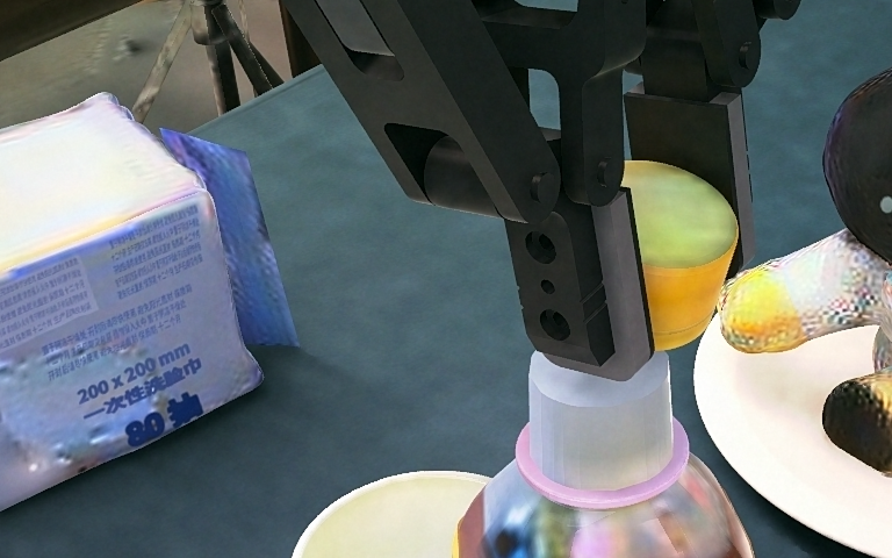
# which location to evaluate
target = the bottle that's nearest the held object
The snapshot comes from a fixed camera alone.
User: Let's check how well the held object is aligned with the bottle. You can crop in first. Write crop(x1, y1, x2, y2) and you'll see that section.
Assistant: crop(500, 120, 890, 510)
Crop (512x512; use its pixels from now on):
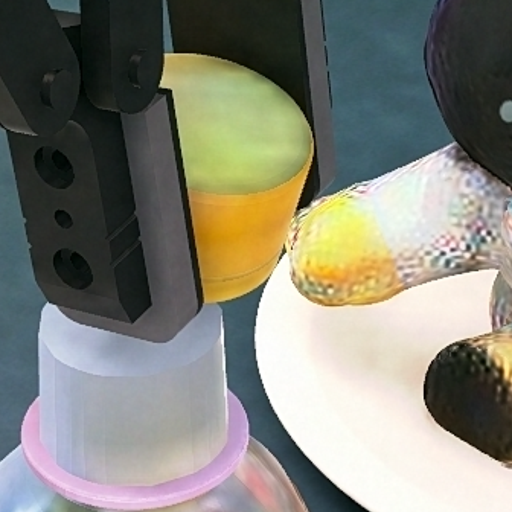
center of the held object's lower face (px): (173, 227)
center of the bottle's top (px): (130, 321)
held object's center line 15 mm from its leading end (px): (195, 151)
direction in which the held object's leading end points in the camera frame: [-0.14, 0.73, 0.67]
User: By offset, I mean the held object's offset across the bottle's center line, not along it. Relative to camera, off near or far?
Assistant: Far
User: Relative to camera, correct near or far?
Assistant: Near
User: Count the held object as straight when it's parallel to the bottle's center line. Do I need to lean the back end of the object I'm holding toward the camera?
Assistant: No.
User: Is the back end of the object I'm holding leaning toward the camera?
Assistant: Yes.
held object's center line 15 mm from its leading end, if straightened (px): (169, 139)
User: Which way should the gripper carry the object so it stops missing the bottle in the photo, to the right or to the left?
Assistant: It should carry it to the left.
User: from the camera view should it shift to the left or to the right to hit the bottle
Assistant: to the left
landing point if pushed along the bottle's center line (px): (175, 277)
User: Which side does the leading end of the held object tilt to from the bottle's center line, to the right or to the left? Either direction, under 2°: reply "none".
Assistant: left
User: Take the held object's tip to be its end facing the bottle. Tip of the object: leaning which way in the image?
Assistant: Left
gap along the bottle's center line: 8.9 mm
